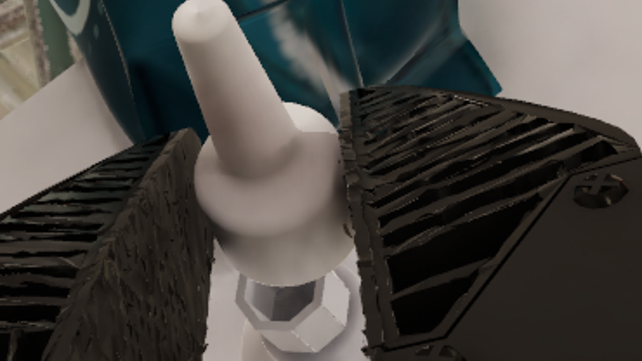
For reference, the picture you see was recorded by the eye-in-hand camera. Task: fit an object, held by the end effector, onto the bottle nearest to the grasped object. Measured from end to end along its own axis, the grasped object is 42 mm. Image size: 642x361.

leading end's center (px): (293, 221)
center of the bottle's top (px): (280, 284)
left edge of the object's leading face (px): (220, 227)
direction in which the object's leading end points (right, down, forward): [0.21, 0.61, 0.76]
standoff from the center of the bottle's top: 24.8 mm
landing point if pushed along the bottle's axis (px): (352, 284)
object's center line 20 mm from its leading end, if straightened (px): (233, 158)
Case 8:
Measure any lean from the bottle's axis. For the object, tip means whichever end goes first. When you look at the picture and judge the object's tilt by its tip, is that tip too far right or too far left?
The tip is too far left.
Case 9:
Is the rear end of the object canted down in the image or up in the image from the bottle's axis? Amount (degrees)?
8 degrees up
